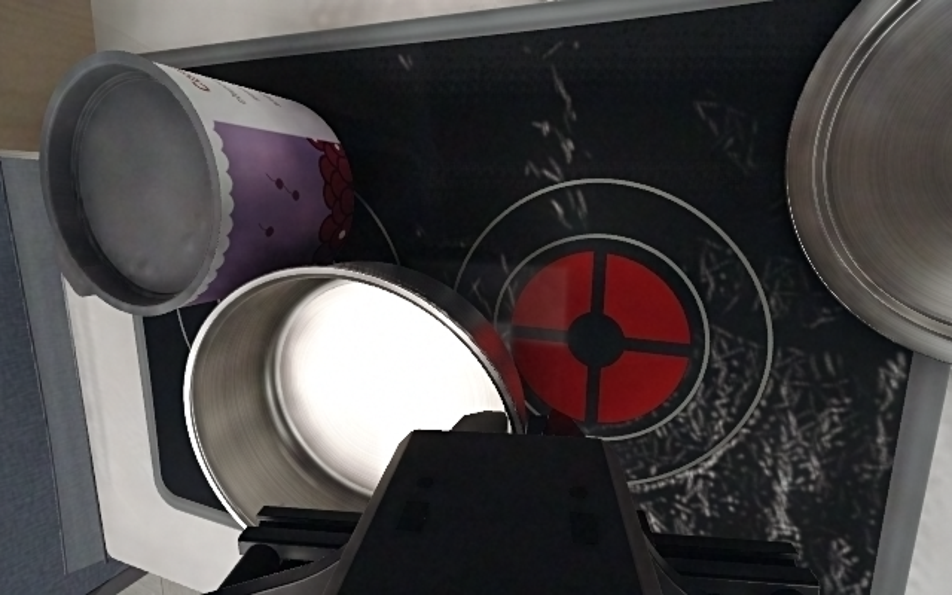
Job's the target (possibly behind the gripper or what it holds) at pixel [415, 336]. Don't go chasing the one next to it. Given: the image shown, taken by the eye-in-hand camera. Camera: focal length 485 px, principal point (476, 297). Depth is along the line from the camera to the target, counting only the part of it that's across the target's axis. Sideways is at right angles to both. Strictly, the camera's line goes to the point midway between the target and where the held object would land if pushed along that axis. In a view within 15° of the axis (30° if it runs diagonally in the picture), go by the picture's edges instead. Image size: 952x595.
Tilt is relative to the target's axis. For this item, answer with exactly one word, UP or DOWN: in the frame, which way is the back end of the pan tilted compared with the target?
DOWN
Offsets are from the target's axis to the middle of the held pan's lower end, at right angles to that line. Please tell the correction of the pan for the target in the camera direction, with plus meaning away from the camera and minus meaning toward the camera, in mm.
-13 mm
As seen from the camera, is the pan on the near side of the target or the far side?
far
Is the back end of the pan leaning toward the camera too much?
Yes
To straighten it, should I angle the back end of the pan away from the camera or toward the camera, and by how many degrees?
Away from the camera, 2 degrees
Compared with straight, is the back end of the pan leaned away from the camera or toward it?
Toward the camera
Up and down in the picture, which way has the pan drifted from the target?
Down
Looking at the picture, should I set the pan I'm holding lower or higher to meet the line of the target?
higher
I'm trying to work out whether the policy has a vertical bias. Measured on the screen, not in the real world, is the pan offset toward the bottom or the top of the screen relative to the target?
Bottom
